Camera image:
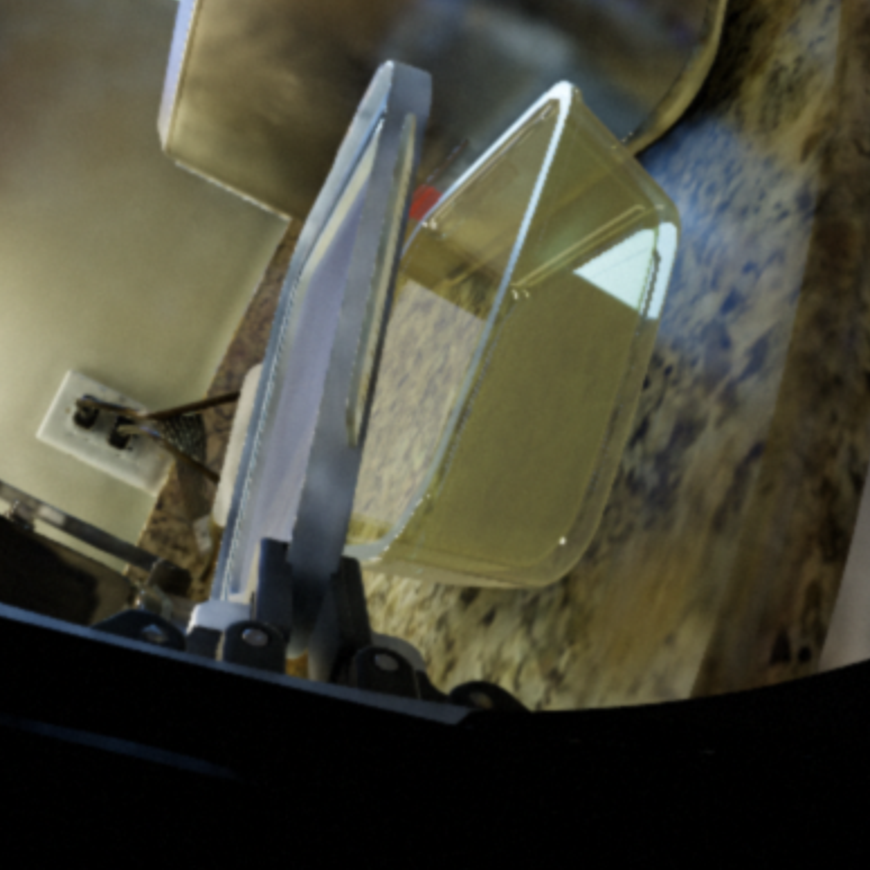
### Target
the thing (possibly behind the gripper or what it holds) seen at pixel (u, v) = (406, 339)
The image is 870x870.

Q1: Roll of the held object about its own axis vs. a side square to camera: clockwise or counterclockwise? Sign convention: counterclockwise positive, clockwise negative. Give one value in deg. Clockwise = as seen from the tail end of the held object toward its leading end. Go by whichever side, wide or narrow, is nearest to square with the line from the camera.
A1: 17.4
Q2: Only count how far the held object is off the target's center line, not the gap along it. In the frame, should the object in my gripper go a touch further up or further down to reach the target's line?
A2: up
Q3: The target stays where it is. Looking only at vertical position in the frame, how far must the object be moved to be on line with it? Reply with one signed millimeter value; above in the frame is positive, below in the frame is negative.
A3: +29.6 mm
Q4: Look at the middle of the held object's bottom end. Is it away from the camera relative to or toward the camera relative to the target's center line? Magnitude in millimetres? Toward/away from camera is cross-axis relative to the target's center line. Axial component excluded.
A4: Unclear from this view: somewhere between 15.0 mm toward and 0.0 mm. I'd look again from closer, or from another side.
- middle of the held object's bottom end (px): (315, 391)
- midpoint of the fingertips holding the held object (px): (300, 582)
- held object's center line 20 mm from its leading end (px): (257, 376)
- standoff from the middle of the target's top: 22.1 mm
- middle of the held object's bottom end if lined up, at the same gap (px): (350, 311)
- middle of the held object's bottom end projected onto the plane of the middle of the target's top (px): (373, 420)
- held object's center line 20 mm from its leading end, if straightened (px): (261, 365)
